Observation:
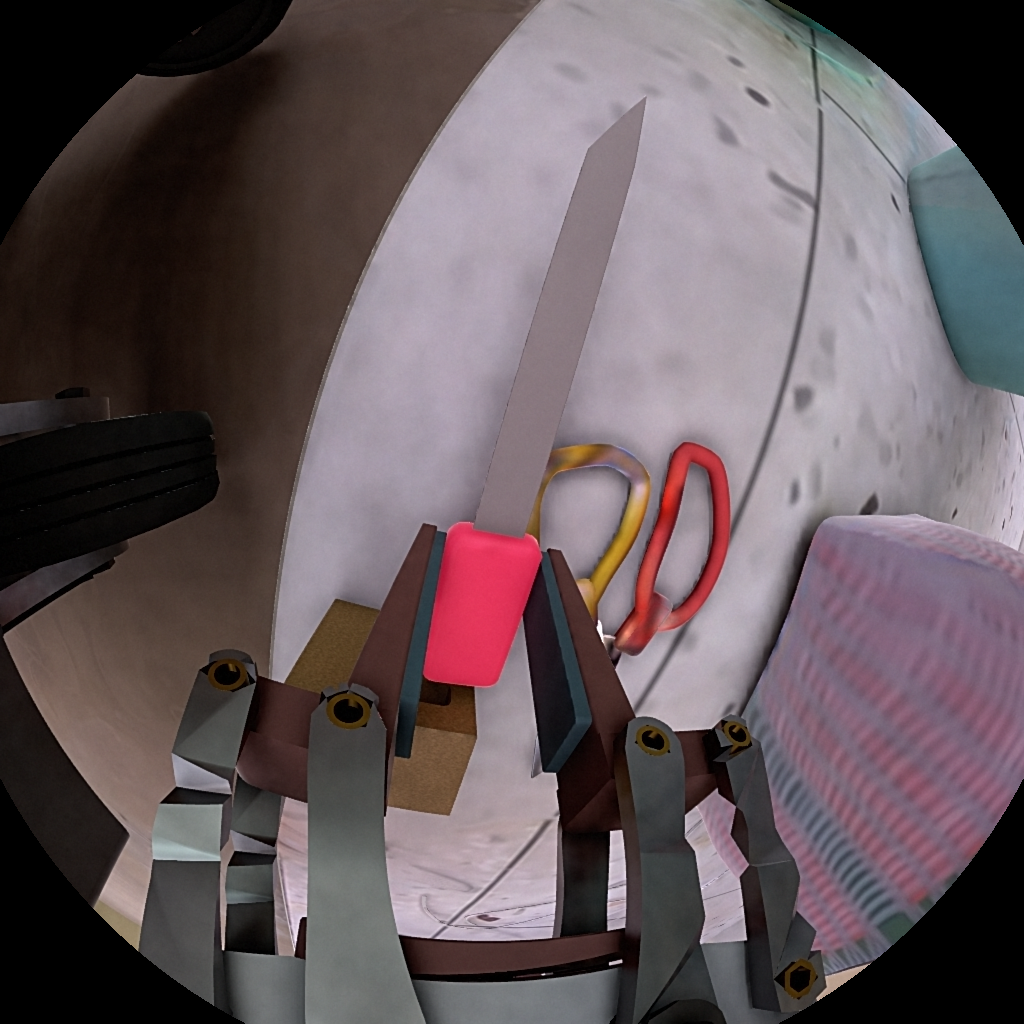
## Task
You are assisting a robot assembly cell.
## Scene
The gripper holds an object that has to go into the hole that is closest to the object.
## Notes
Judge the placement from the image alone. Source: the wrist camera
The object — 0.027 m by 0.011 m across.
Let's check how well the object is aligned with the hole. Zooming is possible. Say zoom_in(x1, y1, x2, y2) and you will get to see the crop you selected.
zoom_in(310, 410, 660, 760)
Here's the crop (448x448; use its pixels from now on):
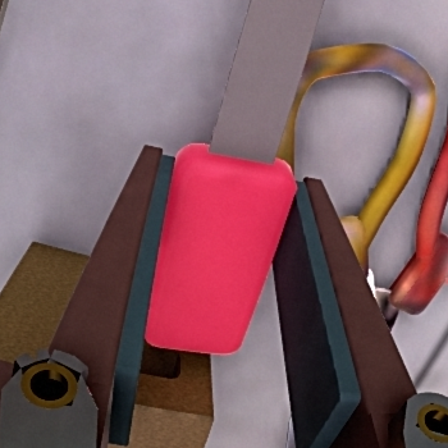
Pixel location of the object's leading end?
[189, 340]
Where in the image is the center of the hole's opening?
[129, 356]
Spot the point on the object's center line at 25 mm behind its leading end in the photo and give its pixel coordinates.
[208, 274]
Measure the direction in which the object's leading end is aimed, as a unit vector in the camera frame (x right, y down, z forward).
[-0.26, 0.89, 0.38]
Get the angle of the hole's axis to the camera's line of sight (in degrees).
50
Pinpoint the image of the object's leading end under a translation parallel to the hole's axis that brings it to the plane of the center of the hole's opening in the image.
[184, 360]
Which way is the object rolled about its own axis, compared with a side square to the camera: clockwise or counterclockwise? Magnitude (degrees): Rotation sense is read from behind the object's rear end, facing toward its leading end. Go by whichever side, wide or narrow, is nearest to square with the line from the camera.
12° counterclockwise
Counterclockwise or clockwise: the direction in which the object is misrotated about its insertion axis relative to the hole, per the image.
counterclockwise
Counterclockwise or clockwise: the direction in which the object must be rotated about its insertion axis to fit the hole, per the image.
clockwise
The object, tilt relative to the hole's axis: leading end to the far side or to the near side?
far side
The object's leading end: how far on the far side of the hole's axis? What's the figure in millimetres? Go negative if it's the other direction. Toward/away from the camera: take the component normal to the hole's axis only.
4.2
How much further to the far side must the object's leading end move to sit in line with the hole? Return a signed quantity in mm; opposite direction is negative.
-4.2
